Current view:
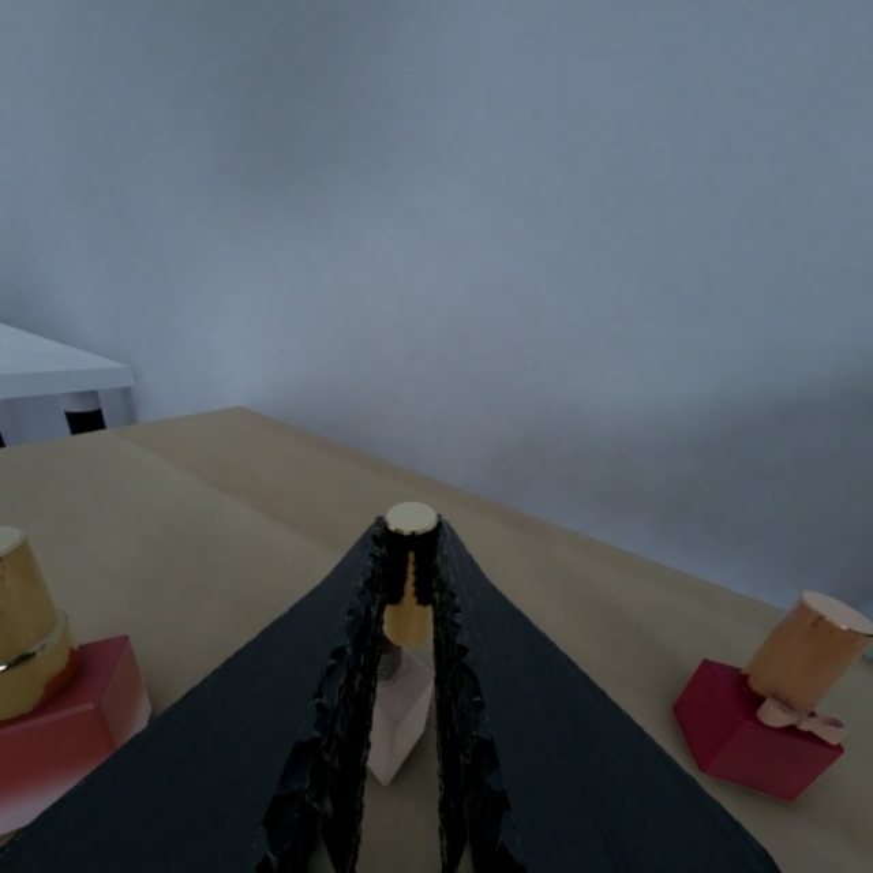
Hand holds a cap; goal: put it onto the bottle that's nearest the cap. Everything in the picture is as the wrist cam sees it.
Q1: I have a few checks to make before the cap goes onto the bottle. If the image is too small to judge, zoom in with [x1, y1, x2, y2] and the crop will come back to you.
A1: [300, 520, 480, 700]
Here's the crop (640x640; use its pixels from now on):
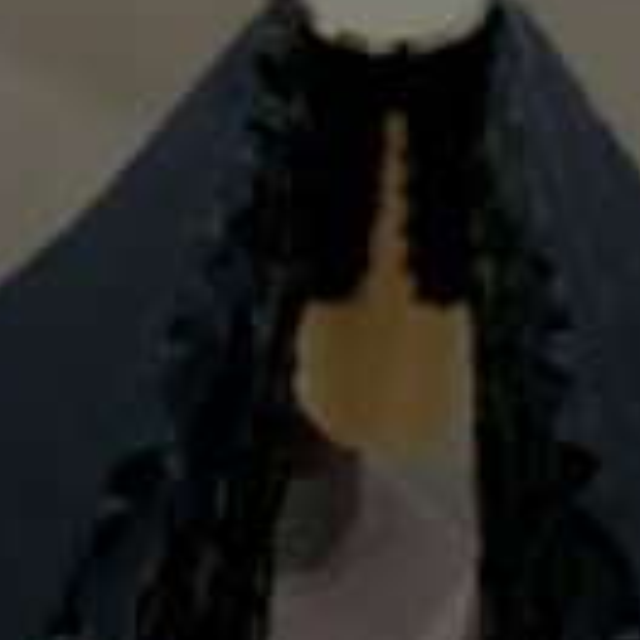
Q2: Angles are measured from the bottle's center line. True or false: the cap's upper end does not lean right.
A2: true
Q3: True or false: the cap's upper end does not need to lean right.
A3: false
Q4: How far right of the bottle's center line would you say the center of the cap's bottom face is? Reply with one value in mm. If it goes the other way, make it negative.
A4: 6.3
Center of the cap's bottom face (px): x=388, y=363
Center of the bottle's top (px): x=307, y=442
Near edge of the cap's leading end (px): x=379, y=453
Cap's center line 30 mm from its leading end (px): x=393, y=86
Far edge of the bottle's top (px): x=315, y=389
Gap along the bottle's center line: 10.2 mm
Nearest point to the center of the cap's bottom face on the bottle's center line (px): x=316, y=361
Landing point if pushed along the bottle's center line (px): x=376, y=443
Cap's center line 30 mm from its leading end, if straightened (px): x=427, y=88
